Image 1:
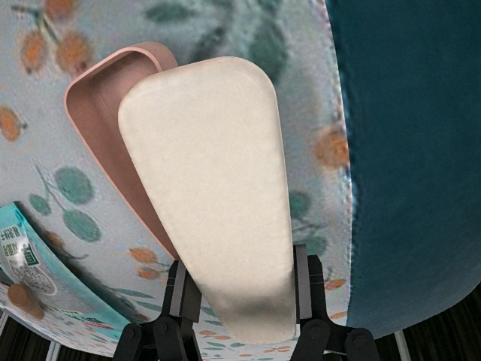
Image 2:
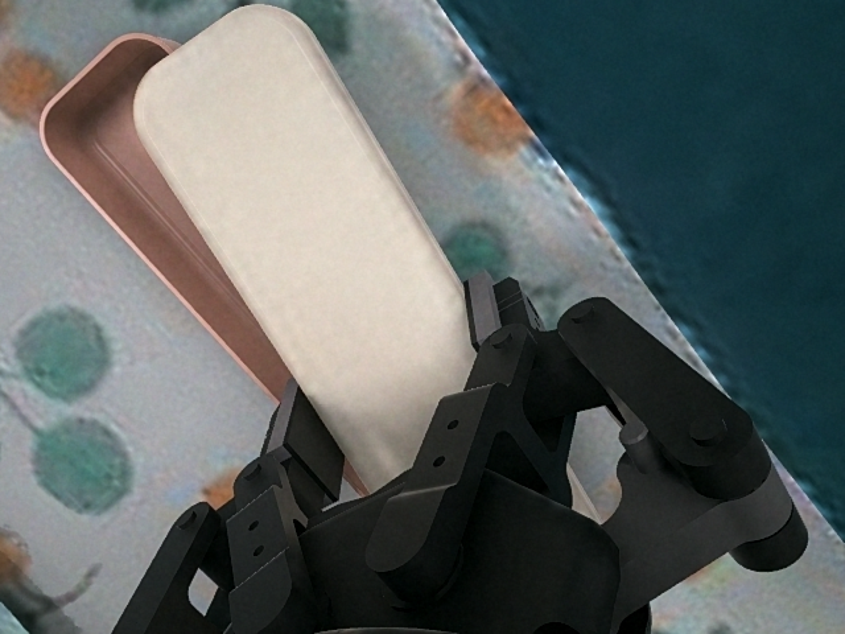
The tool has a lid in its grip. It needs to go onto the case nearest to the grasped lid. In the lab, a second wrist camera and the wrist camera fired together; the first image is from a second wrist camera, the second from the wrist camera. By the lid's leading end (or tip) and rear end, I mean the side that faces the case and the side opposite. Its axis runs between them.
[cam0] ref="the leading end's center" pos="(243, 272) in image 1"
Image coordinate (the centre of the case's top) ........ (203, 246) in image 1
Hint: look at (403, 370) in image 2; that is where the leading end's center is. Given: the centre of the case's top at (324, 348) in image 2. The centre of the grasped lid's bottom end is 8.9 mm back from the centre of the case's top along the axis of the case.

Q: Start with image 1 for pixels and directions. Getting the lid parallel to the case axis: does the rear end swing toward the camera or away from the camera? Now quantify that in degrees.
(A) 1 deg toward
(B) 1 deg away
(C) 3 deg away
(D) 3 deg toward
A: C
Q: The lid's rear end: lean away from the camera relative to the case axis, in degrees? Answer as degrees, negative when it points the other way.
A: -3
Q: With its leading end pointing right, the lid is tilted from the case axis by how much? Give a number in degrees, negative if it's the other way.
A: 4
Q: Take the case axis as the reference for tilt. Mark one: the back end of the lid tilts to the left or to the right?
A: left
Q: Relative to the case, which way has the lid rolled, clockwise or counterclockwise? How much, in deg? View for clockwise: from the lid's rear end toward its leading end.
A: clockwise, 8 deg
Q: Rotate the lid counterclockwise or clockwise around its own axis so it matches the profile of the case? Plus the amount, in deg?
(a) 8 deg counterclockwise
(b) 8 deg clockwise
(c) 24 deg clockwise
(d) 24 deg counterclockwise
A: a
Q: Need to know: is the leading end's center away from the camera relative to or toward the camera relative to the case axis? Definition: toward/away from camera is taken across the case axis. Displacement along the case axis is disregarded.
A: away
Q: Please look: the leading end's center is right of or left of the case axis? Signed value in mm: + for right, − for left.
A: 21.2
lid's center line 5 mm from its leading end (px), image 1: (243, 280)
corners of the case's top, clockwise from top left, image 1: (53, 94), (146, 32), (283, 308), (229, 316)
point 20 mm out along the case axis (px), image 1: (199, 280)
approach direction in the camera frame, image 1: [-0.01, -0.60, 0.80]
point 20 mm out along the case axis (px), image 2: (313, 372)
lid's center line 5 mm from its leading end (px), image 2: (401, 376)
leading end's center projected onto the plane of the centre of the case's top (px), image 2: (404, 359)
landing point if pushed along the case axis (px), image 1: (243, 258)
